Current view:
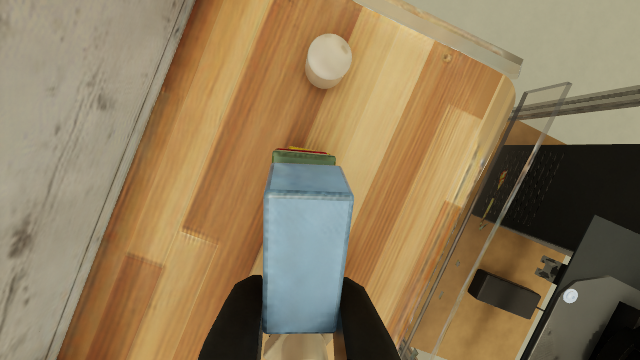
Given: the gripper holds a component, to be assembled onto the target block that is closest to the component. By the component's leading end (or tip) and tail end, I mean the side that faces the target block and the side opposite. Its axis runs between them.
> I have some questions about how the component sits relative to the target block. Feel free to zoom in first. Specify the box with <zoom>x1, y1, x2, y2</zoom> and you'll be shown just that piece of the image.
<zoom>140, 110, 390, 360</zoom>
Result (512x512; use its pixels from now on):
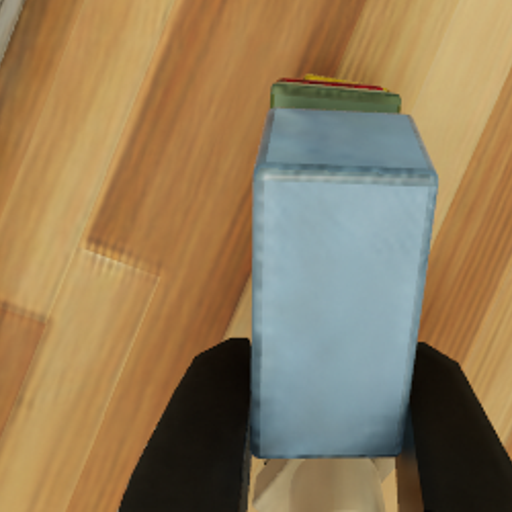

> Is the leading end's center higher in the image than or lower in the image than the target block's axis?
lower

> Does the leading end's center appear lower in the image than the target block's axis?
yes

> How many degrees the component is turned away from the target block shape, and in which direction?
2° counterclockwise

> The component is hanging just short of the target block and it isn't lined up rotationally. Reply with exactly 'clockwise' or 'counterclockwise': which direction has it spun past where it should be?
counterclockwise

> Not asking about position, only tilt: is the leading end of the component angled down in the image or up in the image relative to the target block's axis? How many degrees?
16° up

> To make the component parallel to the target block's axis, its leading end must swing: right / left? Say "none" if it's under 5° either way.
none

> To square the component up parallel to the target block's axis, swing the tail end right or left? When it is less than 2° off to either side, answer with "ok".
ok

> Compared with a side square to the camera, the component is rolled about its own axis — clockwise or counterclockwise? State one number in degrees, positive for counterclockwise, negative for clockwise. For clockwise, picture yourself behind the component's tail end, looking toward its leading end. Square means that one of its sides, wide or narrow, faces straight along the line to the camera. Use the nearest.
-5
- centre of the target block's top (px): [327, 221]
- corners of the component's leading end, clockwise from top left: [266, 104], [414, 111], [386, 354], [262, 353]
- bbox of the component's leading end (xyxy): [262, 104, 414, 354]
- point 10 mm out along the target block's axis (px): [328, 232]
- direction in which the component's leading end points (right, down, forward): [-0.08, -0.39, 0.92]

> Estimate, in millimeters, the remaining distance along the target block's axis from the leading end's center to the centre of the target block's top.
Unclear when looking along the axis: probably 6 to 21 mm. A look from the side would settle it.
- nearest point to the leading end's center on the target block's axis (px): [328, 233]
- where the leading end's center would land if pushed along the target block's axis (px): [330, 229]
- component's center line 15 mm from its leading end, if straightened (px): [335, 263]
